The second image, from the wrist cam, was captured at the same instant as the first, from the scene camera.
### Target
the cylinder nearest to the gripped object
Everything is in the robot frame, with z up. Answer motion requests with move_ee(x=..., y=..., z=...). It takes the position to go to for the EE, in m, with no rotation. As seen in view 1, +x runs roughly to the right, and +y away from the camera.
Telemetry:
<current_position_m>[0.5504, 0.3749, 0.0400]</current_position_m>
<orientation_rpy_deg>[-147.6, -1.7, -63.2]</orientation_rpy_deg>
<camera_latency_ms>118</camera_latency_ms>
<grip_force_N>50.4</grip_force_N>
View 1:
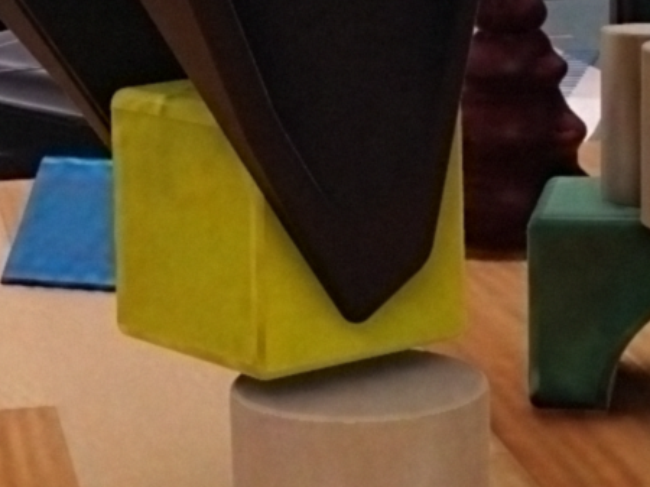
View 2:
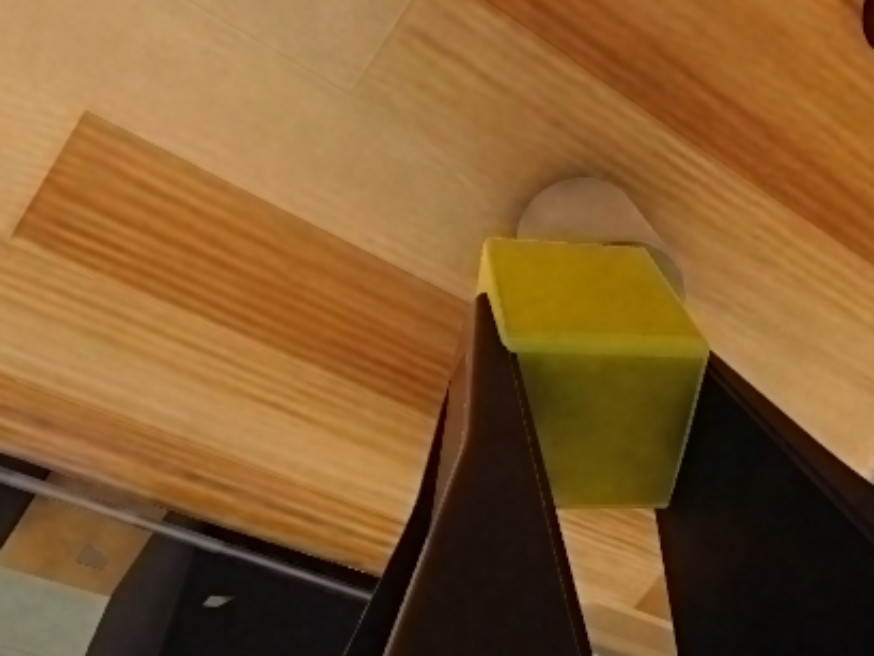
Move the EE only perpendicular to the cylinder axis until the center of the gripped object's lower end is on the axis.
move_ee(x=0.5572, y=0.3642, z=0.0400)
